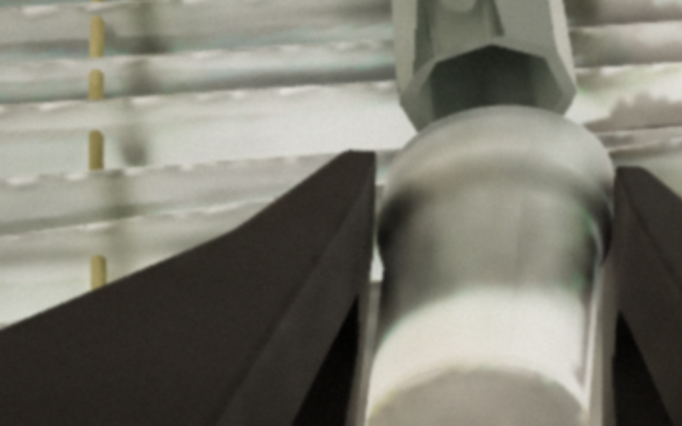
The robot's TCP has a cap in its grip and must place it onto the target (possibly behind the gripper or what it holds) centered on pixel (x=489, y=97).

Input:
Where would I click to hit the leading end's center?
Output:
(500, 182)

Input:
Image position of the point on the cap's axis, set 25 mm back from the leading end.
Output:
(480, 391)

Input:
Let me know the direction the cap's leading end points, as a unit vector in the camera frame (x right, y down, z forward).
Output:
[0.00, -0.60, 0.80]

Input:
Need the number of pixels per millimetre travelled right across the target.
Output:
10.3

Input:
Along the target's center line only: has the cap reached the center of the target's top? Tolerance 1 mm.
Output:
no

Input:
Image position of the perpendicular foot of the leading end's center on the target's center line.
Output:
(498, 164)

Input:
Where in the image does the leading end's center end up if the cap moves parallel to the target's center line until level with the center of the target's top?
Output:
(491, 115)

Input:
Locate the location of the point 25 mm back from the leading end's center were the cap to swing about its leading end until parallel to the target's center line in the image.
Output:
(530, 406)

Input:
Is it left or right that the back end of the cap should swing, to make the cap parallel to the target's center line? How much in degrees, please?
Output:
right, 9°

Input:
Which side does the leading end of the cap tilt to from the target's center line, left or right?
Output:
right

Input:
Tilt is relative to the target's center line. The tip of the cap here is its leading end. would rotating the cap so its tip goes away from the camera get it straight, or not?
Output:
no

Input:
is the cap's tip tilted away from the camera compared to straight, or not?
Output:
yes
